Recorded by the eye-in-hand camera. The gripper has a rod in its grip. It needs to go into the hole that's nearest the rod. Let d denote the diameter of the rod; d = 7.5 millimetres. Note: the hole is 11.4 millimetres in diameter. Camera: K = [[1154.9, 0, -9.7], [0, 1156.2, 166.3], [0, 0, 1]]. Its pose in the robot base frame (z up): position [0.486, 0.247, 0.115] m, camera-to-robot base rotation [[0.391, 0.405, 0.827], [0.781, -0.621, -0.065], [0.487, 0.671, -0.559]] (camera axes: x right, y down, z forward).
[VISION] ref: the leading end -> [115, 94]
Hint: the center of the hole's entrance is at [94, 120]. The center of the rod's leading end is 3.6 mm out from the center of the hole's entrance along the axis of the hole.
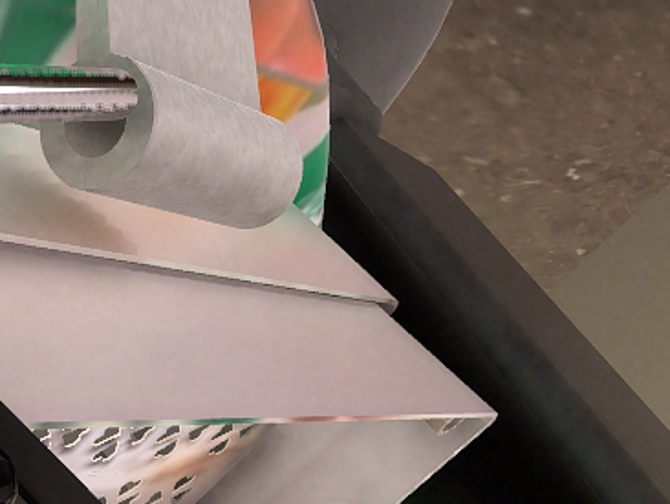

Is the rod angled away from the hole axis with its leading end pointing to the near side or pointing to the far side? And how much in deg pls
Far side, 8.5°
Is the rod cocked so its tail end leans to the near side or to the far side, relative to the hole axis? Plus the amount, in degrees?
Near side, 8.5°
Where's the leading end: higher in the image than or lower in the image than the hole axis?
Higher
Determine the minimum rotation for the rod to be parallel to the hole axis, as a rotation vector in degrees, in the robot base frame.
[4, -11, -5]
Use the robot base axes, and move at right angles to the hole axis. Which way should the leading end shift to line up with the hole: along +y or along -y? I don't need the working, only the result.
-y
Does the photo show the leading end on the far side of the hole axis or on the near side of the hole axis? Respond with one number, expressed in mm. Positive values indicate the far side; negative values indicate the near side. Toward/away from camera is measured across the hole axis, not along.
-4.7
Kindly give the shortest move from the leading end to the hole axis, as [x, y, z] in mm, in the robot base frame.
[2.2, -5.9, -2.2]
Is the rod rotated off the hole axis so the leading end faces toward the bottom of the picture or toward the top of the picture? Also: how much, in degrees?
Up, 9.8°
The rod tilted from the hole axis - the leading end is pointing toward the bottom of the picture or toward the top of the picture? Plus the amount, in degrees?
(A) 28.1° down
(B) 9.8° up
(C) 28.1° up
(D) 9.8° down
B
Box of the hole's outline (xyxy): [64, 84, 126, 157]
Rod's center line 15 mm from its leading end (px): [61, 94]
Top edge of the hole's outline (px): [107, 84]
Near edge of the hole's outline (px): [123, 131]
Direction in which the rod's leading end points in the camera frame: [0.58, -0.05, 0.81]
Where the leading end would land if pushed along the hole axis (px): [128, 99]
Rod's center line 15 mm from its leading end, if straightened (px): [54, 71]
